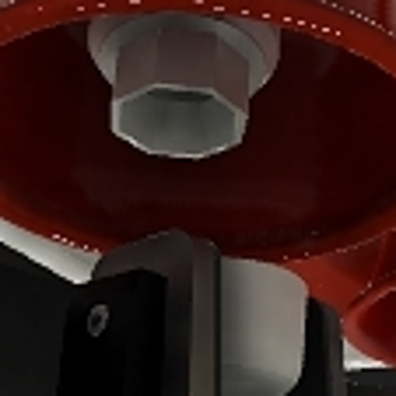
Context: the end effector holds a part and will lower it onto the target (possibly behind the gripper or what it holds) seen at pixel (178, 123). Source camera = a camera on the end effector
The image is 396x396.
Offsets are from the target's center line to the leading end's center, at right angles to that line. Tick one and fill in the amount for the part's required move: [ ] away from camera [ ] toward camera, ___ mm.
Toward camera, 6.3 mm
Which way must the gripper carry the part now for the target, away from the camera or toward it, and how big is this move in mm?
Toward the camera, 6.3 mm.
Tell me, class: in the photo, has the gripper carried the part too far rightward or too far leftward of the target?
It has carried it too far rightward.
